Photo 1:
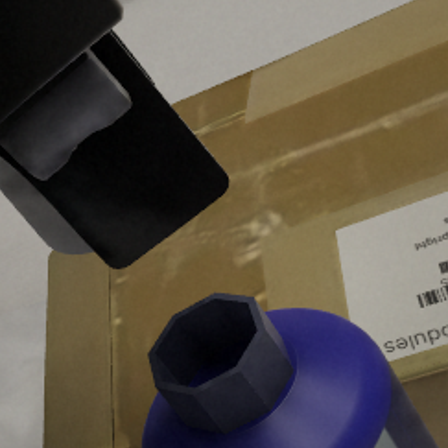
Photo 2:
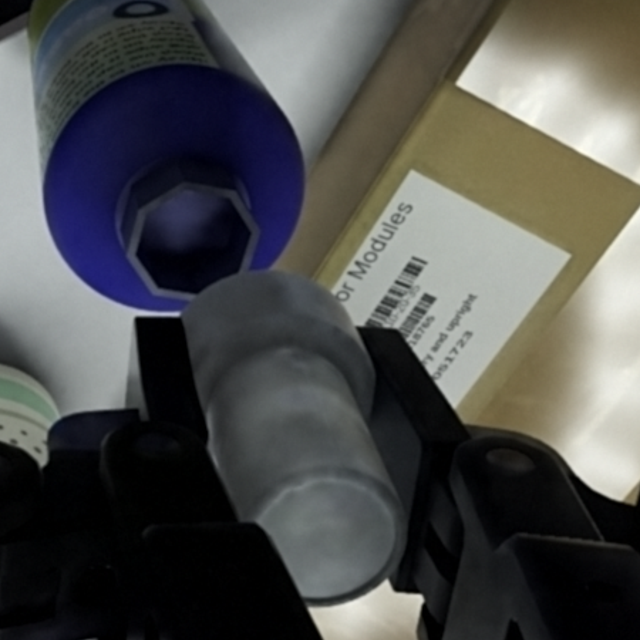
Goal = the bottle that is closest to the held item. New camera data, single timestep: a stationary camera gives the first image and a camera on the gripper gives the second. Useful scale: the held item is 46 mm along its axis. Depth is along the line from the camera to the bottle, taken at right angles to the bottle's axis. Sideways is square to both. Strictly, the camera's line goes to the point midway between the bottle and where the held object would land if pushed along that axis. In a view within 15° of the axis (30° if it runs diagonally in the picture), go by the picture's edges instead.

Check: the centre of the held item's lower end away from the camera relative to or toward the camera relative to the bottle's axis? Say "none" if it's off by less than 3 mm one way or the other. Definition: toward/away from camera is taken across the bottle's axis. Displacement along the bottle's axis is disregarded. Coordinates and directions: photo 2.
away
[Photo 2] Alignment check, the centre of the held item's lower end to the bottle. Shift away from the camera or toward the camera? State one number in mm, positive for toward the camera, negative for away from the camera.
4.9
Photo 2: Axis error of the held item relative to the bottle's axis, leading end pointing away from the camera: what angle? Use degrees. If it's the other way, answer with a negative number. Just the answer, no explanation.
4.4
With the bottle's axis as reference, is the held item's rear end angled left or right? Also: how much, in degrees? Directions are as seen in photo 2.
left, 1.7 deg
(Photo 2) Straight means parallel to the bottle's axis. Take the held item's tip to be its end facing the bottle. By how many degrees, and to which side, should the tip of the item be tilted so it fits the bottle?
1.7° to the left
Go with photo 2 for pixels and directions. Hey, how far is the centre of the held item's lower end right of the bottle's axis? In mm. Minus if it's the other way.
3.1
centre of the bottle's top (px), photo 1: (204, 341)
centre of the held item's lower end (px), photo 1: (113, 184)
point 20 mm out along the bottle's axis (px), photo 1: (148, 266)
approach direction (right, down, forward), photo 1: [0.51, 0.62, 0.60]
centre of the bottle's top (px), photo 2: (193, 244)
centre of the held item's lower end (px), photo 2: (260, 357)
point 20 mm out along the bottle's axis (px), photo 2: (213, 296)
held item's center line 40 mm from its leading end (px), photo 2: (315, 513)
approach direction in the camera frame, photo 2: [-0.06, -0.46, 0.89]
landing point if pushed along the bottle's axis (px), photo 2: (219, 260)
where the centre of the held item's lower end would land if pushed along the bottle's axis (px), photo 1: (209, 317)
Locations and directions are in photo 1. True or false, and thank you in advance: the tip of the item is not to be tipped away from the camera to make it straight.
True
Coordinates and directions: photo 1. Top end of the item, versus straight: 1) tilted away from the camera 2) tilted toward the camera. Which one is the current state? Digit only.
2
